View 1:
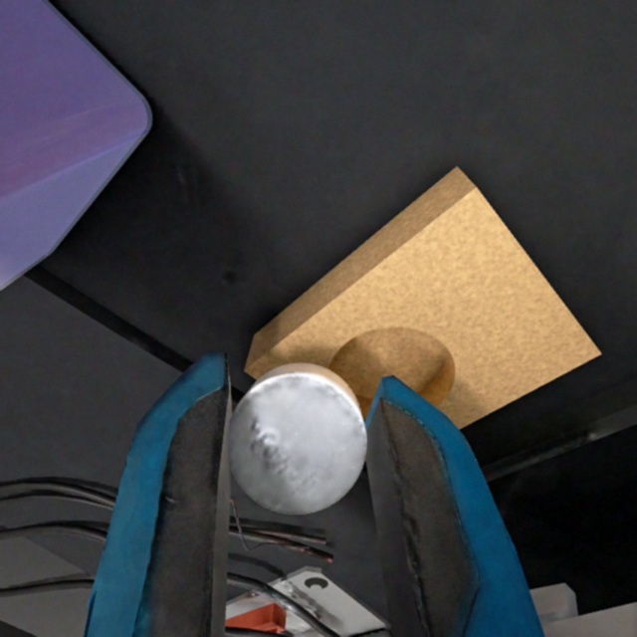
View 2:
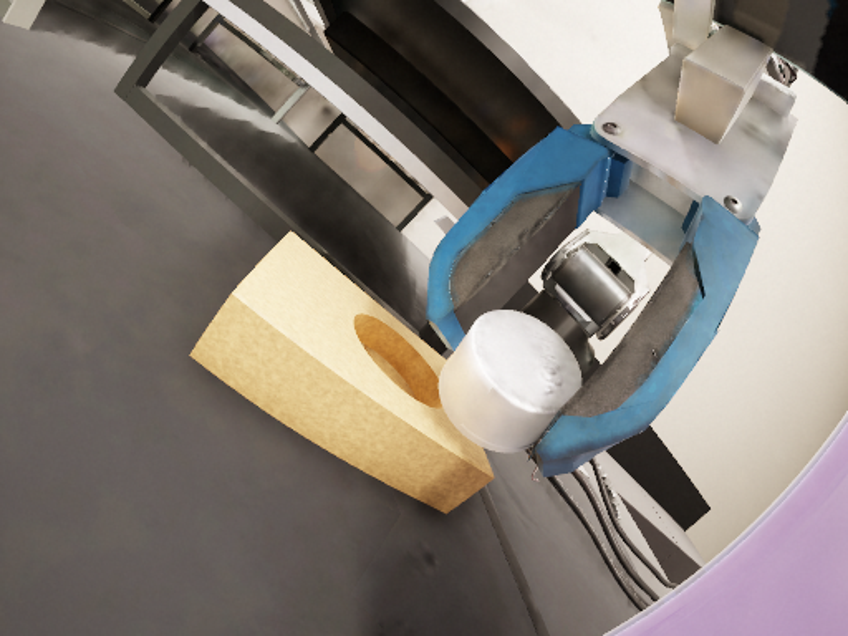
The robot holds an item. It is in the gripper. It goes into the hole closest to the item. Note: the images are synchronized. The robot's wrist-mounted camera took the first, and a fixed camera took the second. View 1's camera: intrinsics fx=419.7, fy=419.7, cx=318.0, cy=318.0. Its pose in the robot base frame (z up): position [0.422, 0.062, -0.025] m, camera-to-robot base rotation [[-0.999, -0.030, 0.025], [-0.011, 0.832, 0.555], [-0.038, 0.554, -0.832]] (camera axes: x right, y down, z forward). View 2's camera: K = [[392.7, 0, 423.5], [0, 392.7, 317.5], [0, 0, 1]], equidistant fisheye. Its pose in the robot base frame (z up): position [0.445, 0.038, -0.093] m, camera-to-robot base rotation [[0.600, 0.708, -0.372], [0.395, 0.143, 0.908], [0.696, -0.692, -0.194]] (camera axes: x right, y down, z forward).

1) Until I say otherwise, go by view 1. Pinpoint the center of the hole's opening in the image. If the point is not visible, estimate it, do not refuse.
(390, 378)
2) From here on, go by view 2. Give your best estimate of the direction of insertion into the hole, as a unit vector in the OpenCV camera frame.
[-0.70, 0.69, 0.19]
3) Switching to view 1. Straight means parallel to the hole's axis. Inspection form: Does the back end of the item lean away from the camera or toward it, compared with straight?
The back end leans 35° toward the camera.
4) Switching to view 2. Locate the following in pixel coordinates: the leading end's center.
(495, 398)
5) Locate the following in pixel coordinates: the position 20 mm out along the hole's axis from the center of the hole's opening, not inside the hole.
(443, 318)
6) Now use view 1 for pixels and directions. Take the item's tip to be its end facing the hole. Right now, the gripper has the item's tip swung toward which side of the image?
Left
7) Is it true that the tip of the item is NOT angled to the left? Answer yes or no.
no
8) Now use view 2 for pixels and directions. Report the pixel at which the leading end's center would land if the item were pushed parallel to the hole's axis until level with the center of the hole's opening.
(464, 424)
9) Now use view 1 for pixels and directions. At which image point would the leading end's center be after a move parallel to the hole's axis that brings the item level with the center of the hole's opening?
(303, 394)
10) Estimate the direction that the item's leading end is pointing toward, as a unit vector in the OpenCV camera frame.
[0.01, 0.03, 1.00]
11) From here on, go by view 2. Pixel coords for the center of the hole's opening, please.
(402, 359)
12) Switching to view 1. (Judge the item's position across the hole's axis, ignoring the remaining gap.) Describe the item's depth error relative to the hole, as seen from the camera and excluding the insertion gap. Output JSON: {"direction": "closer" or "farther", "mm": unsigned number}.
{"direction": "farther", "mm": 6.8}
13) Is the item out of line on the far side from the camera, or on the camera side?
On the far side from the camera, 6.8 mm.
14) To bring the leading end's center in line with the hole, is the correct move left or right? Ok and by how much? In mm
Right, 30.5 mm
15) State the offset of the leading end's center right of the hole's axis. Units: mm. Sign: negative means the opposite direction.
-30.5
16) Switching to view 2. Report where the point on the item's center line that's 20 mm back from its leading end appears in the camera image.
(525, 363)
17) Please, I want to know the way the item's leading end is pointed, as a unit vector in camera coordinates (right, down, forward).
[-0.33, 0.66, 0.68]
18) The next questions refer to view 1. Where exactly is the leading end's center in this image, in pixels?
(300, 424)
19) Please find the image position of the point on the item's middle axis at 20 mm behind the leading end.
(296, 441)
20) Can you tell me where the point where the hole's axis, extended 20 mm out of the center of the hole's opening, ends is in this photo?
(397, 423)
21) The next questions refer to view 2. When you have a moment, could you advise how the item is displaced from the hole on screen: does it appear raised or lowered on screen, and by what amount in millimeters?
Lowered, 31.2 mm
